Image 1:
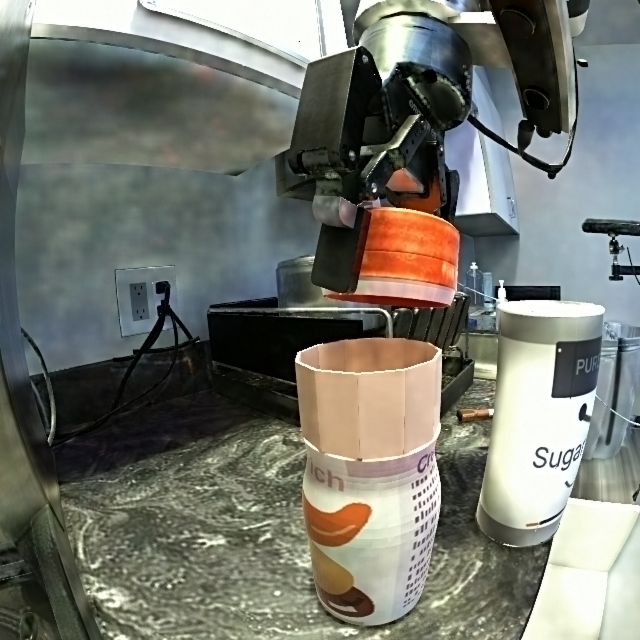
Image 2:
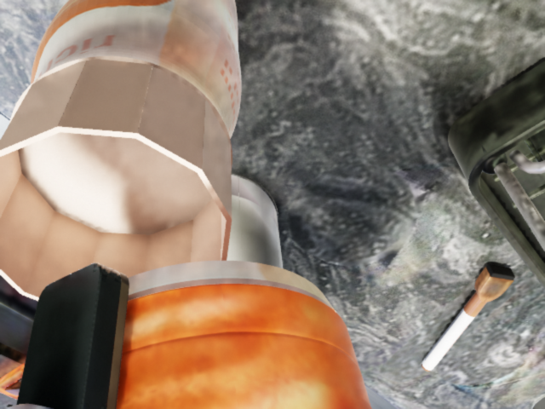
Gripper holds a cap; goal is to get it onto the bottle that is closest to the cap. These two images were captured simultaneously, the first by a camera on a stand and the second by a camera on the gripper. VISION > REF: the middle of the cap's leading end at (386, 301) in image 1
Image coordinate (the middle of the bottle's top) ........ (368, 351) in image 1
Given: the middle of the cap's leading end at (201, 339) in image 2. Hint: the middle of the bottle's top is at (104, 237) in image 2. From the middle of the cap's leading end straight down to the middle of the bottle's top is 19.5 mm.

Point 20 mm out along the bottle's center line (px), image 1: (366, 306)
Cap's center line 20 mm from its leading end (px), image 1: (389, 263)
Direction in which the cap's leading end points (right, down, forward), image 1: [-0.08, 1.00, 0.01]
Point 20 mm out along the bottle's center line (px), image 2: (89, 297)
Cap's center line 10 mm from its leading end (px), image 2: (204, 377)
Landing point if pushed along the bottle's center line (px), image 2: (203, 281)
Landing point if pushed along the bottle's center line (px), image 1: (388, 338)
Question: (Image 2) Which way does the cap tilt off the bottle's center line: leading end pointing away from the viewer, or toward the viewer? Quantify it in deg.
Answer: 8.1 degrees toward
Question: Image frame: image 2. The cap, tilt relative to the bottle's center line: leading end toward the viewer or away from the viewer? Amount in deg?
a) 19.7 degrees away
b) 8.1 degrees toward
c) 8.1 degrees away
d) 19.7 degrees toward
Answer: b
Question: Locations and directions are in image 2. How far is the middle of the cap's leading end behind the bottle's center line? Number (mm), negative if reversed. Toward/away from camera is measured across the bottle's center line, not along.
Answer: 12.3
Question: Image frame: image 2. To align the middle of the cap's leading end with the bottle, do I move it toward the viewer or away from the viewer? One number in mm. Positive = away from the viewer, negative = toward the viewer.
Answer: -12.3
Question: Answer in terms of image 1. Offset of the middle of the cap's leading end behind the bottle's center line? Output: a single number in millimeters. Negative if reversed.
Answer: 28.1
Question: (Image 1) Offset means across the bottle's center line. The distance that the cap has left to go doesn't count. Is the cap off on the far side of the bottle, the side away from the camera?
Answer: Yes
